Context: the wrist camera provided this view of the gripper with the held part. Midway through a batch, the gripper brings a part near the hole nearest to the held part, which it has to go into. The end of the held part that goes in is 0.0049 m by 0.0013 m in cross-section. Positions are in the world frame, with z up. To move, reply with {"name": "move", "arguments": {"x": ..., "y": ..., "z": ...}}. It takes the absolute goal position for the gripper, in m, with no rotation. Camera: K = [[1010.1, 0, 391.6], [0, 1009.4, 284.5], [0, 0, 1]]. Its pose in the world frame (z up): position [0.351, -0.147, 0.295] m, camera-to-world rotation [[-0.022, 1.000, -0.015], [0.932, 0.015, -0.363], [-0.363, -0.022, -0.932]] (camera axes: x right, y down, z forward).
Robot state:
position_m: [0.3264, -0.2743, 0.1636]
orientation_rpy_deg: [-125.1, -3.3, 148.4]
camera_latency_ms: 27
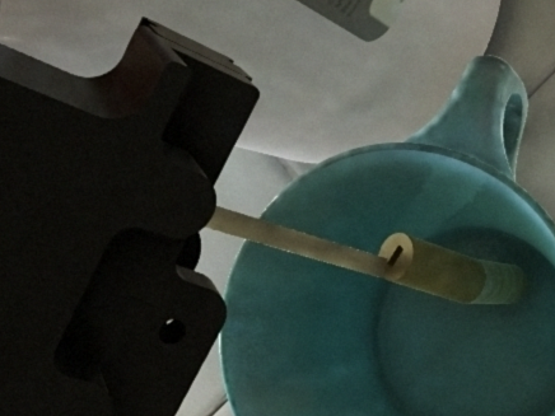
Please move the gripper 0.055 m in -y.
{"name": "move", "arguments": {"x": 0.3264, "y": -0.3293, "z": 0.1636}}
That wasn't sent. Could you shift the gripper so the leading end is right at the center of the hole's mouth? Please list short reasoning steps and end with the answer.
Now at [0.3264, -0.2743, 0.1636]
Move by [-0.0027, 0.0033, 0.0009]
x: 0.3264 - 0.0027 = 0.3237
y: -0.2743 + 0.0033 = -0.2710
z: 0.1636 + 0.0009 = 0.1645
Final answer: {"name": "move", "arguments": {"x": 0.3237, "y": -0.2710, "z": 0.1645}}
